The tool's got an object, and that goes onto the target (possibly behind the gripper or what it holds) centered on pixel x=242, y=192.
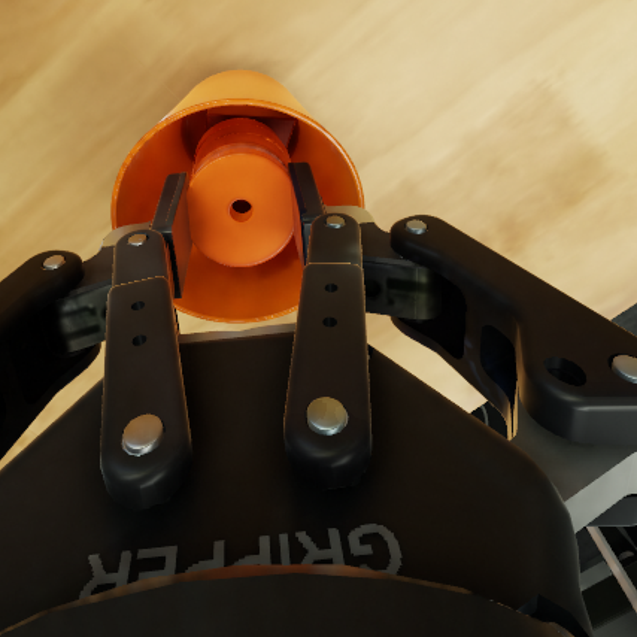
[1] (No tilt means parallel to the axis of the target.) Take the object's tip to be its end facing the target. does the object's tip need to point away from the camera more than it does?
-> no
